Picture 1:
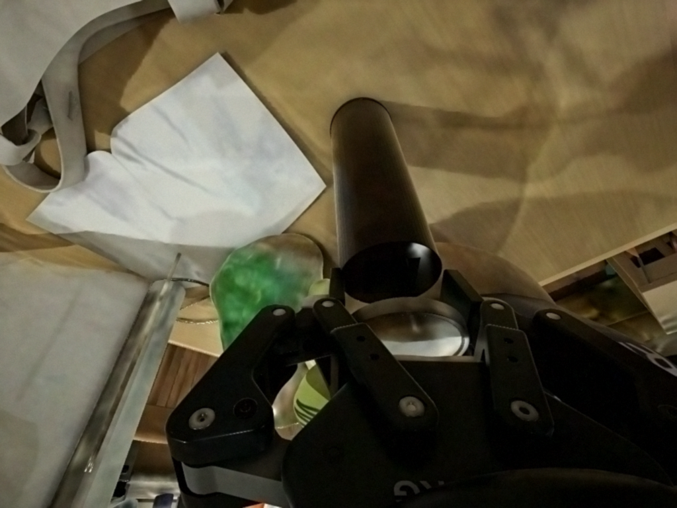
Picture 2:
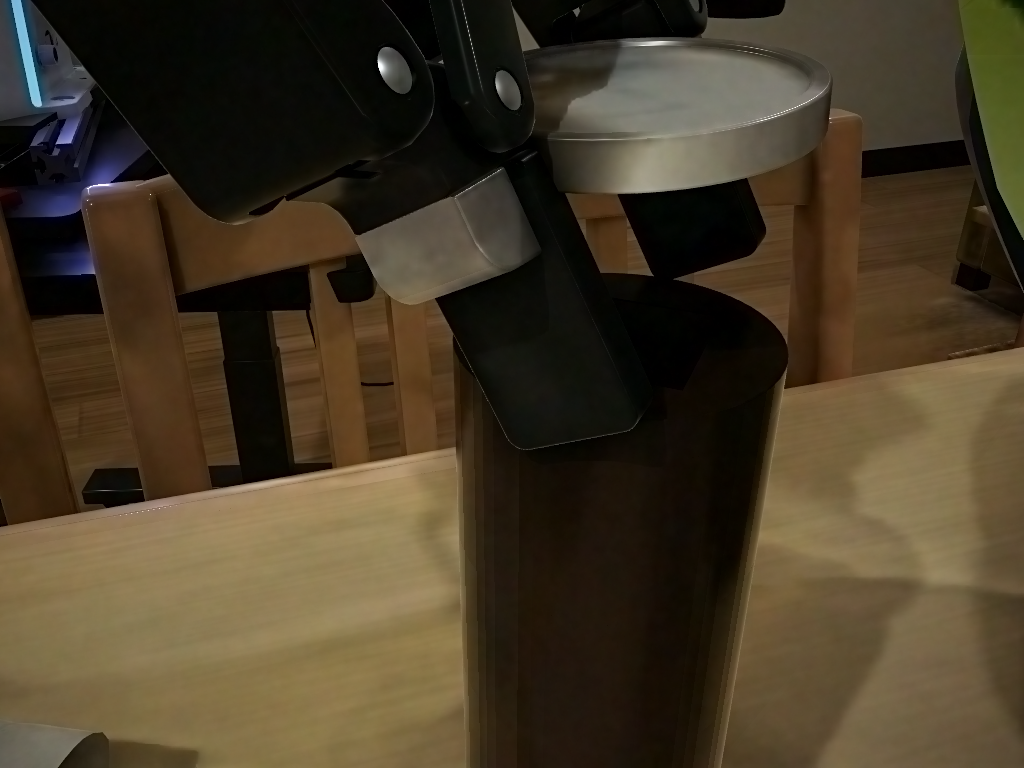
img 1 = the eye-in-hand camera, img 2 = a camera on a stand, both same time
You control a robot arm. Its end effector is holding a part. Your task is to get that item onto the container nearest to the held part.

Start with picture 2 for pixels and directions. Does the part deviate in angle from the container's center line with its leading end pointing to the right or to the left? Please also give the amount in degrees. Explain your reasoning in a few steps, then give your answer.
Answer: Leading end at [625, 127]
10 mm back along its center line: [625, 57]
If it were straight, that would be at [630, 56]
The difference has a component of 5.1 px to the left
At about 7.13 px/mm, that's 5.1 / 7.13 = 0.7 mm
Its tail end leans asin(0.7 / 10) = 4° that way, so its leading end points to the right
So: 4° right

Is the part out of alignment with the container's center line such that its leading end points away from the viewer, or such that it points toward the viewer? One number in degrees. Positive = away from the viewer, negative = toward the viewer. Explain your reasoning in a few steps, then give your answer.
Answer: If it were straight, the part would be seen about 77° from end-on
It's seen about 74° from end-on
Its tail end leans 77 - 74 = 3° toward the viewer, so its leading end points away from the viewer
So: +3
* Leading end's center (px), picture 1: [401, 333]
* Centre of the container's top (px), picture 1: [390, 276]
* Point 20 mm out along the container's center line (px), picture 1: [396, 309]
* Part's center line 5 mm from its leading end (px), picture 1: [402, 343]
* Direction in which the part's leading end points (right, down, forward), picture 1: [0.03, -0.71, 0.71]
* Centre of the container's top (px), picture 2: [618, 334]
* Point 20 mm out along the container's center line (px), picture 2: [625, 217]
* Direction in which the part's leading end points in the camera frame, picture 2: [0.07, 0.85, 0.52]
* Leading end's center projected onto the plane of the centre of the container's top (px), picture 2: [613, 334]
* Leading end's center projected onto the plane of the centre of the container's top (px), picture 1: [389, 276]
